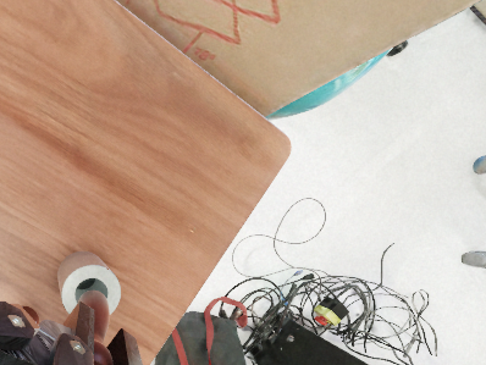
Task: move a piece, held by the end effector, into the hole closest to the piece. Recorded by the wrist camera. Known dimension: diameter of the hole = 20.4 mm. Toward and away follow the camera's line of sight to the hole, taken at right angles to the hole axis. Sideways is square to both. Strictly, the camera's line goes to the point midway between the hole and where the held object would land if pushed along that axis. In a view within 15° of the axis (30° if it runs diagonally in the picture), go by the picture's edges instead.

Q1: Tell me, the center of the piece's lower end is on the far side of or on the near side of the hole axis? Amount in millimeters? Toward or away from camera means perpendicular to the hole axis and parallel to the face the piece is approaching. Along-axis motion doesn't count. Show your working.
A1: Leading end at [93, 303], hole at [91, 294]
Gap along the axis ≈ 2.7 mm
Pushed straight in, it lands at [92, 302]
Its miss has a component of 7.5 px to the far side
Scale that way ≈ 1.55 px/mm
Offset = 7.5 / 1.55 = 4.8 mm
Final answer: 4.8 mm to the far side
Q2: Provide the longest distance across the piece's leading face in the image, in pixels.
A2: 30
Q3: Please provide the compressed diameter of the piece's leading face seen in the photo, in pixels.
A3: 28
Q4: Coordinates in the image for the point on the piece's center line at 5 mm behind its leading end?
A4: [92, 307]
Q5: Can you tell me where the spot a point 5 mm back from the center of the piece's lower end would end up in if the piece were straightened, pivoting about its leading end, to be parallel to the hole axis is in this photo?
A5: [94, 307]
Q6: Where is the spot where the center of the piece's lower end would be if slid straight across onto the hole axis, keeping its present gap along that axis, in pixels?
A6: [92, 295]
